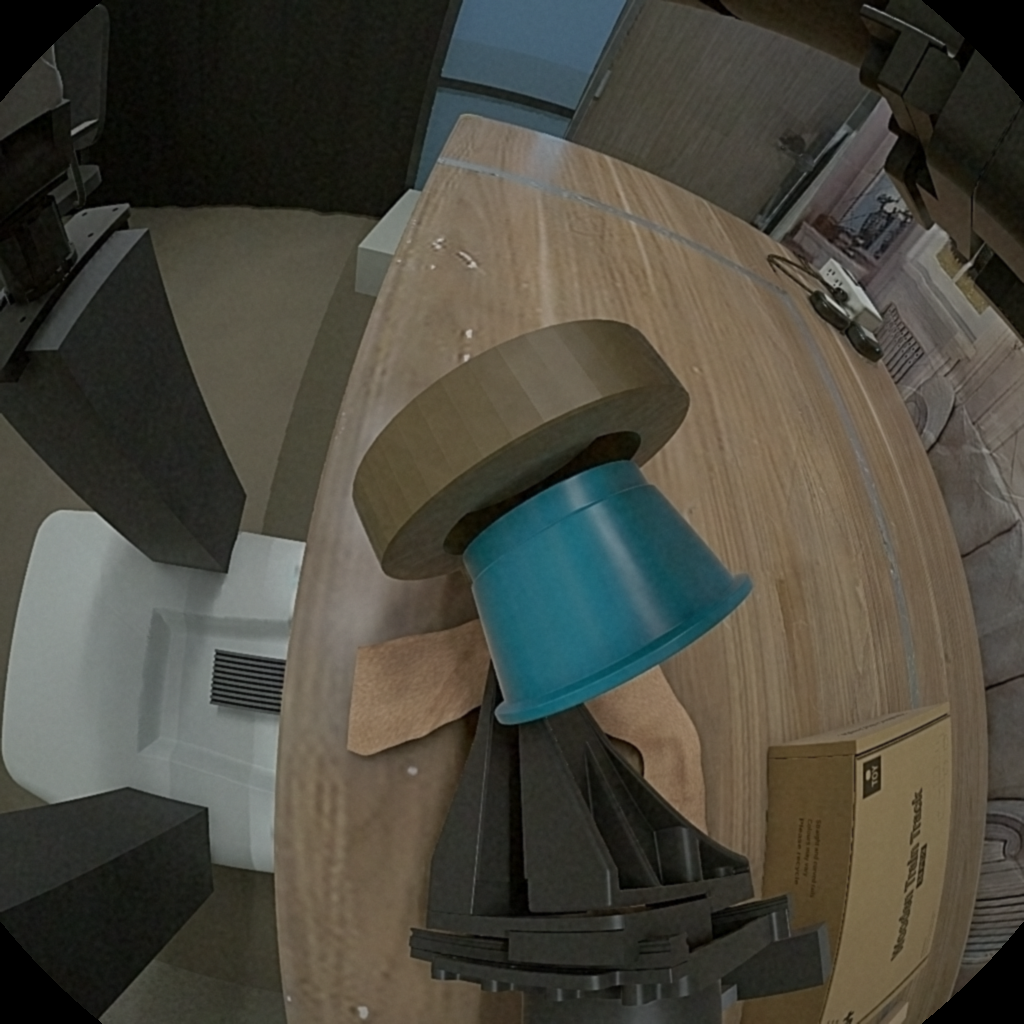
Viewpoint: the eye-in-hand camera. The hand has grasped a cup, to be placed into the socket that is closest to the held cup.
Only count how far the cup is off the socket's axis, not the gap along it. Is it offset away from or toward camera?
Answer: Away

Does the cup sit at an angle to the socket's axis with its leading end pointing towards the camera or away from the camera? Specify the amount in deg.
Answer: 1 deg away

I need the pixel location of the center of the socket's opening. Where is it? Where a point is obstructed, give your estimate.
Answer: (545, 498)

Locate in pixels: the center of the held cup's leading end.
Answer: (551, 516)

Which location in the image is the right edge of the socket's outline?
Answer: (640, 443)

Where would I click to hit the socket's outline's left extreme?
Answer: (449, 554)

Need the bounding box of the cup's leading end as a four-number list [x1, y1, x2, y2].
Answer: [462, 460, 636, 564]

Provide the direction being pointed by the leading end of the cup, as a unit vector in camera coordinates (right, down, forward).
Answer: [-0.45, -0.85, 0.26]

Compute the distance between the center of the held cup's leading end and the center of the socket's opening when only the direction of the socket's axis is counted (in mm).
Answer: 4.5

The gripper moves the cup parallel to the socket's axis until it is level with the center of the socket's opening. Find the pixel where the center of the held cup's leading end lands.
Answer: (544, 502)
